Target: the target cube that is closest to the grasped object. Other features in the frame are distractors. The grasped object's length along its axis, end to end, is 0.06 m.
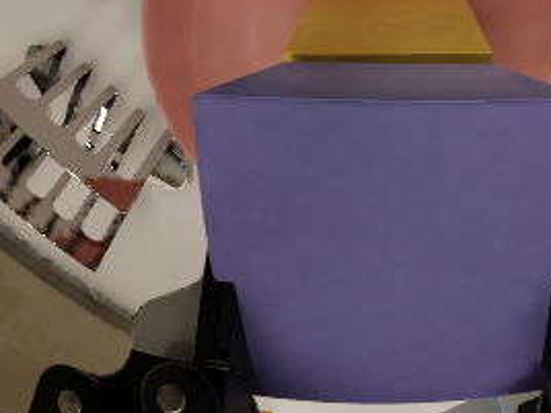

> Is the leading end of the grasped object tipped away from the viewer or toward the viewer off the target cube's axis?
Away

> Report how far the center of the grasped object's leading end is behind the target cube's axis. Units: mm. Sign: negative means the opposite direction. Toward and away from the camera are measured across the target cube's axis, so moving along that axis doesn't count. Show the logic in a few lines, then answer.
Leading end at (390, 167), target cube at (389, 143)
Gap along the axis ≈ 12.8 mm
Pushed straight on, it lands at (390, 140)
Its miss has a component of 2.1 px toward the viewer
Scale that way ≈ 2.65 px/mm
Offset = 2.1 / 2.65 = 0.8 mm
Answer: -0.8

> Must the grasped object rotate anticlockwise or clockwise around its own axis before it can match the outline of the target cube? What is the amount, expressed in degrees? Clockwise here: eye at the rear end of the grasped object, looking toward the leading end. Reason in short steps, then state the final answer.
Across its leading end, its midline runs from (286, 164) to (494, 165)
Matched to the target cube, that would run from (286, 166) to (494, 163)
So it's rolled about 1° clockwise
Answer: Anticlockwise, 1°
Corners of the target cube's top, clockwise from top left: (280, 53), (494, 52), (477, 209), (305, 211)
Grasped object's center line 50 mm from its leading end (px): (392, 254)
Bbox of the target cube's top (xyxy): [280, 52, 494, 211]
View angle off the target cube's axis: 36°
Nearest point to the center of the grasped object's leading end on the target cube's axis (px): (389, 169)
